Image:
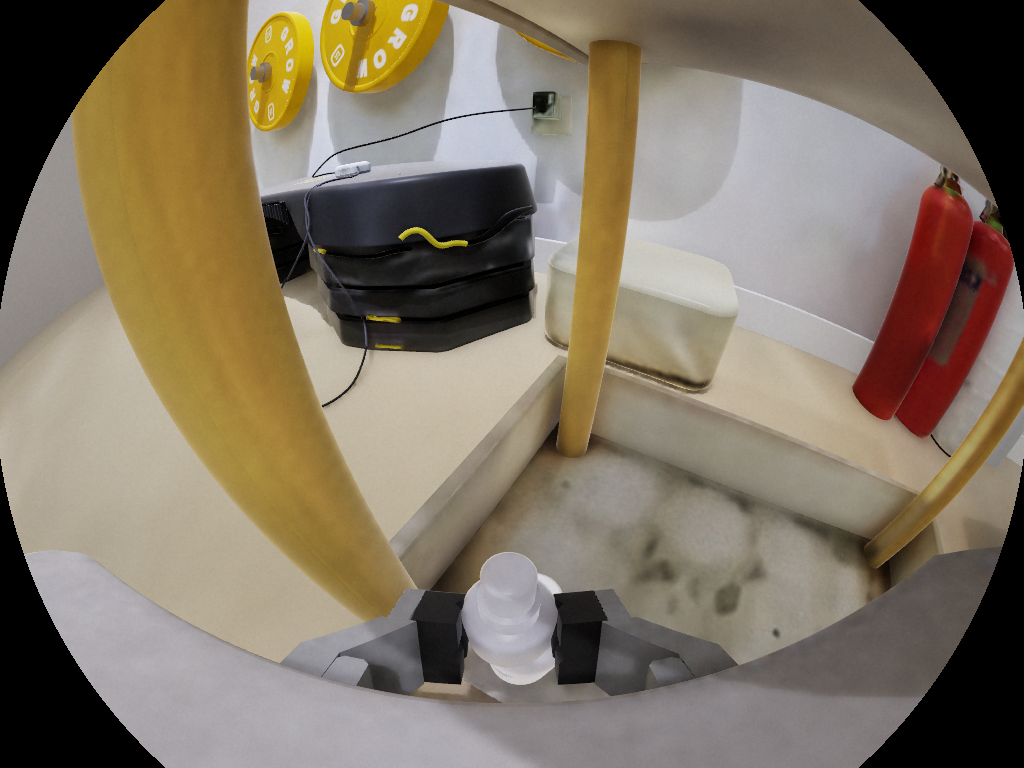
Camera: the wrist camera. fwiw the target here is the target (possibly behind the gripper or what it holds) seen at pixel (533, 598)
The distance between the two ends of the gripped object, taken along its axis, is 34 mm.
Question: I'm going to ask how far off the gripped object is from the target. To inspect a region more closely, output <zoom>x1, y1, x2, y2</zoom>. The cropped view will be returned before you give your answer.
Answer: <zoom>390, 530, 590, 730</zoom>
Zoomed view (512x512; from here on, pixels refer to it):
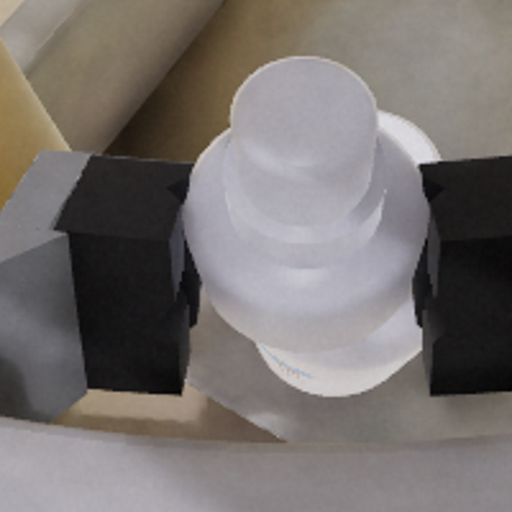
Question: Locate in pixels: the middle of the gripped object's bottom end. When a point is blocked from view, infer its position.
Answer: (306, 254)
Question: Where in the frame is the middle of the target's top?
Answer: (367, 174)
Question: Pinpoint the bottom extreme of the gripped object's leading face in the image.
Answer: (306, 353)
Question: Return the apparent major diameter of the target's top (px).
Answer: 152
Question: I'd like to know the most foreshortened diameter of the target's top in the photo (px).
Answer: 136
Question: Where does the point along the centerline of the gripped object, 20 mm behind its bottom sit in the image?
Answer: (305, 183)
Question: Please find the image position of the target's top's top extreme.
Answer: (364, 107)
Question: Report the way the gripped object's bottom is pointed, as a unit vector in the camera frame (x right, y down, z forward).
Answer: [0.00, 0.84, 0.54]
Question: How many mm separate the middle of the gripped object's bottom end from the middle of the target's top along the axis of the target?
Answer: 2.7 mm
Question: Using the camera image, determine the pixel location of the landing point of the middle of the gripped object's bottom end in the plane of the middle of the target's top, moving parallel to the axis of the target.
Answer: (306, 259)
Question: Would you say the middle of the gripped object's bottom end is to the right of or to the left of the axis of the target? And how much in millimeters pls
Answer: 6.5 mm left
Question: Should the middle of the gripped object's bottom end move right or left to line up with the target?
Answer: right
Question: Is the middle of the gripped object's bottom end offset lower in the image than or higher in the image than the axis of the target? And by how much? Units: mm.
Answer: 9.7 mm lower
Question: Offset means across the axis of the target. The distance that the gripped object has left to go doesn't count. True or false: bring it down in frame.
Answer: False
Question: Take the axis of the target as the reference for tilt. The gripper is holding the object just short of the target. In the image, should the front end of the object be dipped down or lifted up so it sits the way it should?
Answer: up
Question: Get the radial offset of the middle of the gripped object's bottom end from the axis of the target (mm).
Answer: 11.7
